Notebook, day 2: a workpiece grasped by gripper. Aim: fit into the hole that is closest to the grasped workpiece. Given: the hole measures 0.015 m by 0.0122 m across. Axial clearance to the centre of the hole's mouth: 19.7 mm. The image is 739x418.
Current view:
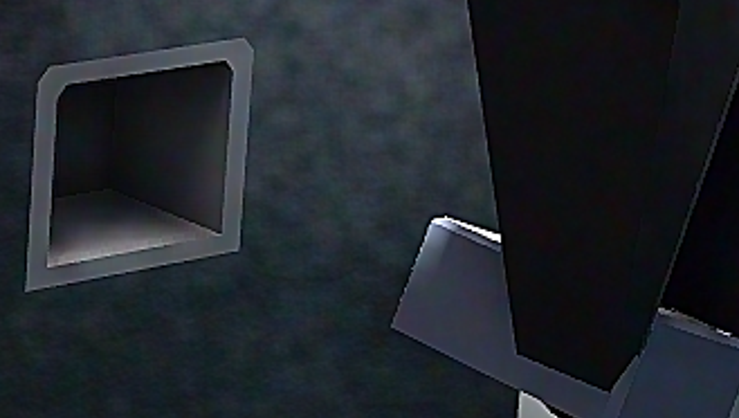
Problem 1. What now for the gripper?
Tilt the workpiece's rear end 3° up in the image and 2° away from the camera, pivoting on its leading end. Turn it 21° counterclockwise, as seen from its rear end. Shift the workpiece 11.0 mm toward the camera. Then slide it straight in.
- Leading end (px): (461, 285)
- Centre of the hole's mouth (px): (141, 162)
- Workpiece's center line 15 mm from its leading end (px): (629, 363)
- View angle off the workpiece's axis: 47°
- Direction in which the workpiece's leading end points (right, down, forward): [-0.52, -0.24, 0.82]
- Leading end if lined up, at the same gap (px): (348, 244)
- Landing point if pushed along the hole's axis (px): (253, 202)
